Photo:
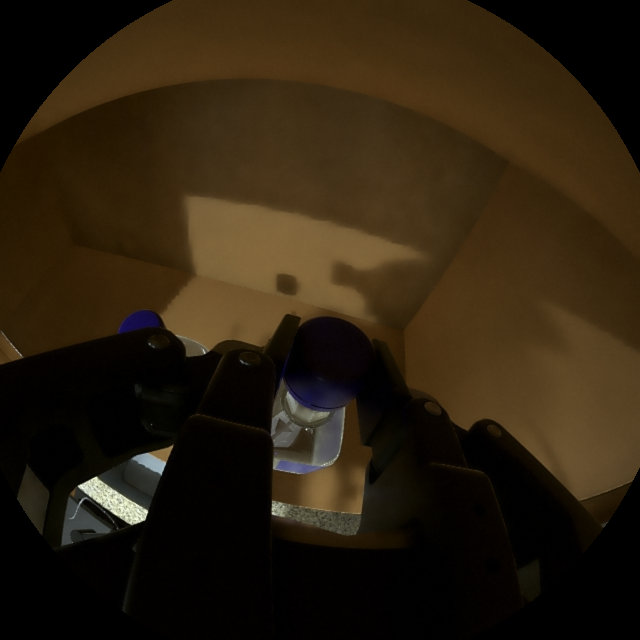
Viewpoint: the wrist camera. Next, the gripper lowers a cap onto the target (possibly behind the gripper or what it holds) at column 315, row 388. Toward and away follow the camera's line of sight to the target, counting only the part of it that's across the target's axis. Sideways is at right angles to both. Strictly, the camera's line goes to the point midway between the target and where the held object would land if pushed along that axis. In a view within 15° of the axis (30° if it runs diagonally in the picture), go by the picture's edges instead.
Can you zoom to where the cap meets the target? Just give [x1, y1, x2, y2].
[250, 300, 400, 450]
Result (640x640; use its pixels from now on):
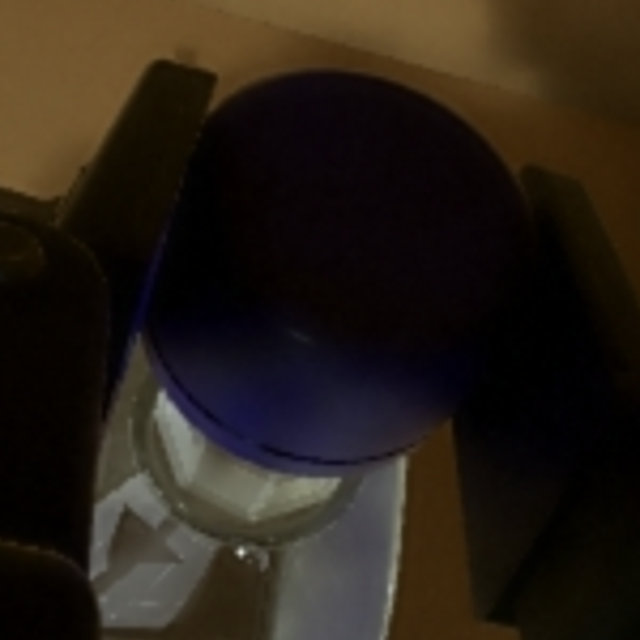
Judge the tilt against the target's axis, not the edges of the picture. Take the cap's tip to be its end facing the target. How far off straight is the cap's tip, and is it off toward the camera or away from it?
5°, toward the camera
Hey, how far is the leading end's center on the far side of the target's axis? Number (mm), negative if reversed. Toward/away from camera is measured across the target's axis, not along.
-5.6
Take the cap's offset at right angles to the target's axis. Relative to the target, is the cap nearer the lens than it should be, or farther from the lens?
Nearer
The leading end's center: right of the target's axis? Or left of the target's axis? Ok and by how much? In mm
Left, 0.1 mm
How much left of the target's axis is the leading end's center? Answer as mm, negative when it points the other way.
0.1
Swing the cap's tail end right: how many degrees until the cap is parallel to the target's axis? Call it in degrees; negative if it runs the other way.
-1
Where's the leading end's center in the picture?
[306, 322]
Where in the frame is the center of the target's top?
[279, 377]
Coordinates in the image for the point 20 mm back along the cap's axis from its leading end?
[374, 191]
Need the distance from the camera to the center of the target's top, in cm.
11.9 cm
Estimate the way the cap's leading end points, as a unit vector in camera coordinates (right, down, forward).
[-0.26, 0.67, 0.70]
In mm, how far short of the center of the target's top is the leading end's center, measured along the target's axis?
24.8 mm
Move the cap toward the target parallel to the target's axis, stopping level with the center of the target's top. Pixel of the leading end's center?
[259, 417]
